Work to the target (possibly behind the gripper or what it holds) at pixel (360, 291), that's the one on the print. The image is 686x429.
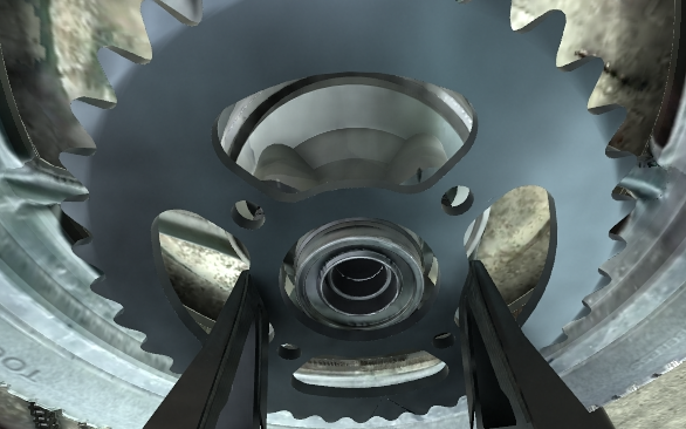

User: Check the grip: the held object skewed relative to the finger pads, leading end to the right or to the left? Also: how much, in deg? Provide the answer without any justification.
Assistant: 0 deg
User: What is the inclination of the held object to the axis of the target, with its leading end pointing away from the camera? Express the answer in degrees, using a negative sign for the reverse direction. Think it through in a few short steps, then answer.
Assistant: If it were straight, the held object would be seen about 39° from end-on
It's seen about 39° from end-on
Its back end leans 39 - 39 = 0°
=> 0
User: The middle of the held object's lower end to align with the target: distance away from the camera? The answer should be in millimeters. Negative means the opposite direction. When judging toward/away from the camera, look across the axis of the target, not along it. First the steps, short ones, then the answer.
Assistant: Leading end at [360, 277], target at [360, 291]
Gap along the axis ≈ 8.6 mm
Pushed straight on, it lands at [359, 264]
Its miss has a component of 27.1 px nearer to the camera
Scale that way ≈ 1.88 px/mm
Offset = 27.1 / 1.88 = 14.4 mm
=> 14.4
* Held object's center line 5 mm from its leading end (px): [360, 286]
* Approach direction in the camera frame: [-0.06, -0.64, 0.76]
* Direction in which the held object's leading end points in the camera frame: [-0.05, -0.64, 0.77]
